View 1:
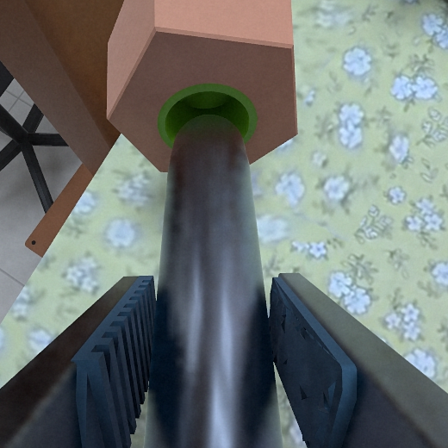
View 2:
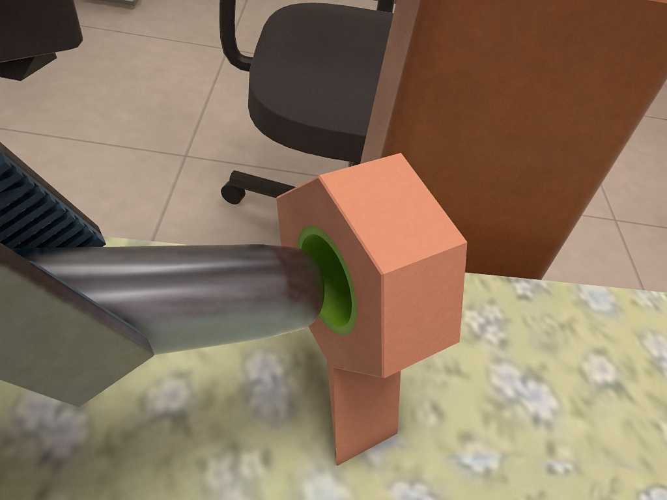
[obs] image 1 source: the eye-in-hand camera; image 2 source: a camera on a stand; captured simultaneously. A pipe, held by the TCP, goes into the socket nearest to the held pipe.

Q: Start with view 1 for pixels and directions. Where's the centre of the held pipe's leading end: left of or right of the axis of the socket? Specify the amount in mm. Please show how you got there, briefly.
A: Leading end at (208, 149), socket at (207, 128)
Gap along the axis ≈ 11.3 mm
Pushed straight in, it lands at (207, 124)
Its miss has a component of 0.8 px right
Scale that way ≈ 2.31 px/mm
Offset = 0.8 / 2.31 = 0.3 mm
Answer: Right, 0.3 mm

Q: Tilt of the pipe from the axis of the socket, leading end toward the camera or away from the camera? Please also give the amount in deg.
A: Away, 21°

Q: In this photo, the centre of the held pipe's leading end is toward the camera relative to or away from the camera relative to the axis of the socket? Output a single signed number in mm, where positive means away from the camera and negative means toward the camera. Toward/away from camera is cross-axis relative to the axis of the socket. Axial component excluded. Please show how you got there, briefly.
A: View 1: leading end at (208, 149), socket at (207, 128)
View 2: leading end at (299, 288), socket at (324, 280)
Let g be the gap along the axis, d the offset away from view 1's camera, and s the offset to the right in view 1
s ≈ 0.3 mm
In view 1 it looks 7.7 mm out along the axis: 0.79 g + 0.62 d = 7.7
In view 2 it looks -0.8 mm across the axis (down is positive): 0.56 d + 0.83 s = -0.8
Solving: g = 11.2 mm, d = -1.9 mm
Answer: -1.9
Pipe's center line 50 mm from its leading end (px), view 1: (209, 244)
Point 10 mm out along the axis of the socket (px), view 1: (207, 149)
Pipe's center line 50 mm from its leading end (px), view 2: (170, 298)
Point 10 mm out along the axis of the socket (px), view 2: (301, 289)
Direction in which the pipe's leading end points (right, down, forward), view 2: [0.75, -0.02, 0.67]
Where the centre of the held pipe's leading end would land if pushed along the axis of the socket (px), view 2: (326, 278)
